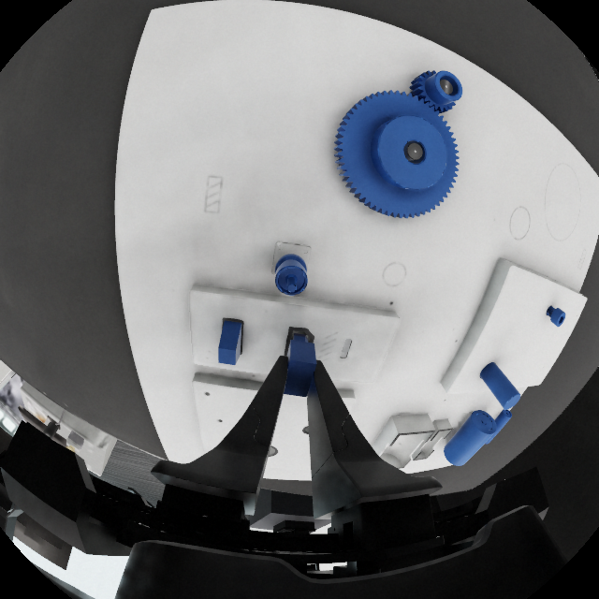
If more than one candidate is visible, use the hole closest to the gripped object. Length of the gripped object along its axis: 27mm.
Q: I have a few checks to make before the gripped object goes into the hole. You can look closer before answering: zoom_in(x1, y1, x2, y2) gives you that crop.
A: zoom_in(230, 300, 340, 410)
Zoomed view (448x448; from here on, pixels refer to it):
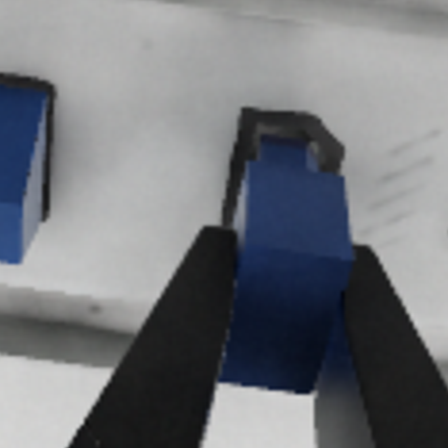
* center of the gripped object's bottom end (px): (278, 190)
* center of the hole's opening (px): (281, 183)
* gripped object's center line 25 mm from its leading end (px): (279, 313)
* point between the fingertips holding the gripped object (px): (271, 260)
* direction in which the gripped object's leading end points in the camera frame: [-0.01, -0.40, 0.92]
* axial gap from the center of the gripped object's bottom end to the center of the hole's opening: 4 mm
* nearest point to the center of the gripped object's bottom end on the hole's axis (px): (282, 199)
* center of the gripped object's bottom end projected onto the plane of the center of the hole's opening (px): (277, 174)

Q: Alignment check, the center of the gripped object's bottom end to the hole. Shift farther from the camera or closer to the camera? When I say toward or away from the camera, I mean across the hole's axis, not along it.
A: farther

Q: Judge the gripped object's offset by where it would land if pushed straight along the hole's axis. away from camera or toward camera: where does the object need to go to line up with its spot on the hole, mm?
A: away from camera, 2 mm

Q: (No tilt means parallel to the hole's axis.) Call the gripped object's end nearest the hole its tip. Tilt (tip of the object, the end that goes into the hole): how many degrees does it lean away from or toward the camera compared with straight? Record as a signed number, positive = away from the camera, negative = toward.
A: 3°

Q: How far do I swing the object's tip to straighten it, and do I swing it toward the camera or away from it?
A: 3°, toward the camera

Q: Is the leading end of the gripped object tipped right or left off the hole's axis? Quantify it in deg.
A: right, 2 deg

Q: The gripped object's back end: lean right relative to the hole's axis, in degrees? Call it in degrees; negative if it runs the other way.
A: -2

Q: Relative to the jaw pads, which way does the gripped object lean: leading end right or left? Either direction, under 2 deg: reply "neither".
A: neither

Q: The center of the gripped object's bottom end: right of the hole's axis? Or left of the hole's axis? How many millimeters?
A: left, 1 mm
